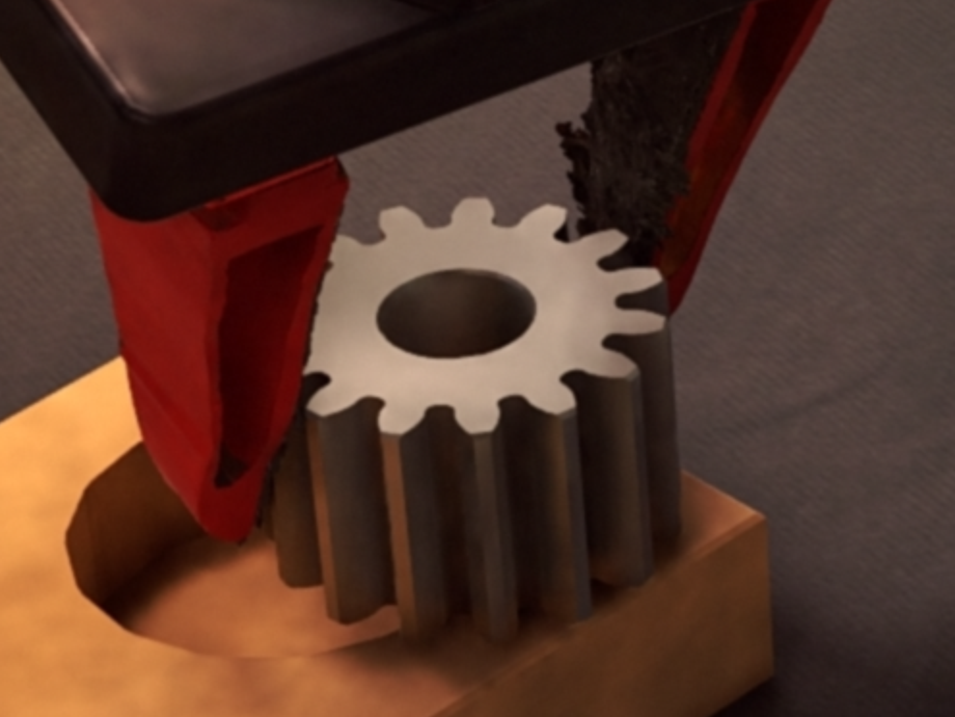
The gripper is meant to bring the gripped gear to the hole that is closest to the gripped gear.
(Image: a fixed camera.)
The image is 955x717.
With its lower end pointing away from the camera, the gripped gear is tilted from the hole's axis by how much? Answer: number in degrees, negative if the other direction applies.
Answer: 0
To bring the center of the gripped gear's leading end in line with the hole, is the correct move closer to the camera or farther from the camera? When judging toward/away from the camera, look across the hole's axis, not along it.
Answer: farther
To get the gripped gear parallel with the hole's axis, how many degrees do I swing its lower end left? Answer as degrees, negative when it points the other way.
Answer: 0
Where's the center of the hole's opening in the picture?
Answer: [281, 524]
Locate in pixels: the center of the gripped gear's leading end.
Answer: [475, 520]
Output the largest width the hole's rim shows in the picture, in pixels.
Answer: 432 px
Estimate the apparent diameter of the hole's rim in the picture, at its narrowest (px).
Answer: 255 px
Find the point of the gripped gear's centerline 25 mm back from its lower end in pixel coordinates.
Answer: [456, 316]
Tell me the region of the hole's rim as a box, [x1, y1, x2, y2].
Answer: [68, 399, 496, 657]
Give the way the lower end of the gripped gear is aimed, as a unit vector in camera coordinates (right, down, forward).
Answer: [0.07, 0.84, 0.54]
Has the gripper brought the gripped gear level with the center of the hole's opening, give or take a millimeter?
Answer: yes
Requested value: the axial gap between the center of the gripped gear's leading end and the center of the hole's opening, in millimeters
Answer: 0.6 mm
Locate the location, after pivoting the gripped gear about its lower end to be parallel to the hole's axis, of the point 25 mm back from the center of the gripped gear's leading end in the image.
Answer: [458, 316]
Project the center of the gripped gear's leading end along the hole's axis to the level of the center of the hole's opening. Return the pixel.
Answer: [475, 525]
